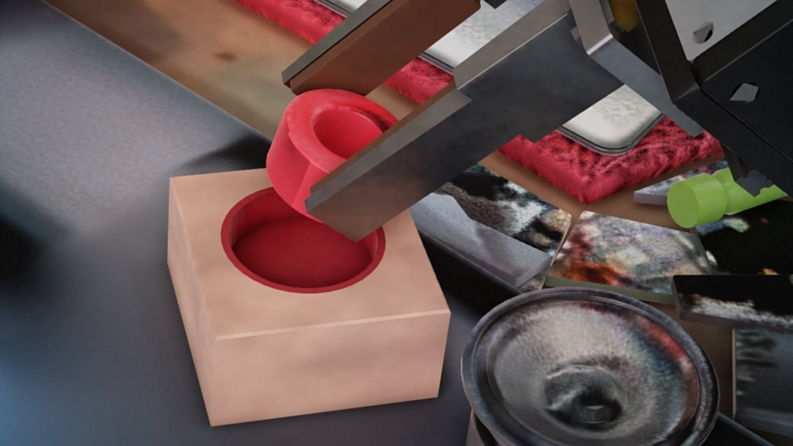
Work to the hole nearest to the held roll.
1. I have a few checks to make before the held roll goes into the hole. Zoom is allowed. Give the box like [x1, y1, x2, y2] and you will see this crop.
[160, 20, 480, 340]
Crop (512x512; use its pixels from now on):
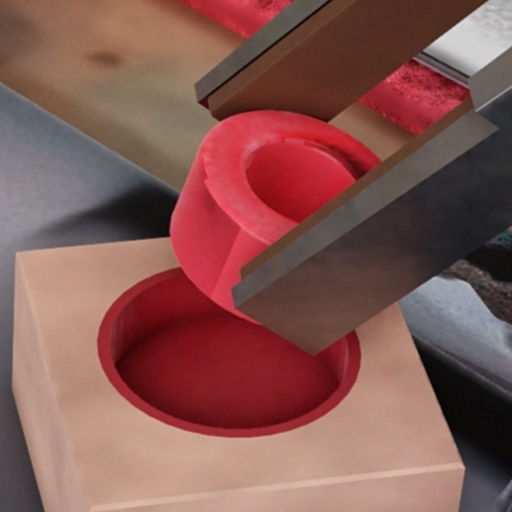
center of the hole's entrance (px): [229, 347]
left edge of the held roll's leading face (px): [167, 228]
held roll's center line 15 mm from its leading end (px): [303, 183]
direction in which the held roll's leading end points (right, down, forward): [-0.33, 0.69, 0.64]
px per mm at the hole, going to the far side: 4.6
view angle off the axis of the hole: 48.7°
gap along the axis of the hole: 0.76 cm
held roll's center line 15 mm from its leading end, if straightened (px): [278, 176]
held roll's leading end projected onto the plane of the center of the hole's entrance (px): [266, 298]
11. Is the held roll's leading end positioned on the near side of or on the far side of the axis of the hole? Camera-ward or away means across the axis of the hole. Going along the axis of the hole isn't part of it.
far side
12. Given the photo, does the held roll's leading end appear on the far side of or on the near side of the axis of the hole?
far side
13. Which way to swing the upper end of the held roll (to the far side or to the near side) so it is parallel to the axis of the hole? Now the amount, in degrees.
far side, 1.3°
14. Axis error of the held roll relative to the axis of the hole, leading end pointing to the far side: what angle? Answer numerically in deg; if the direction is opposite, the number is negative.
1.3
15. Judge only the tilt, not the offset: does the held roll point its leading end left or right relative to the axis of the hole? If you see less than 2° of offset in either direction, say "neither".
left
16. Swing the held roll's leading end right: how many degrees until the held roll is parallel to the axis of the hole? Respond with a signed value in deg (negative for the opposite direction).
14.1
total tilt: 14.2°
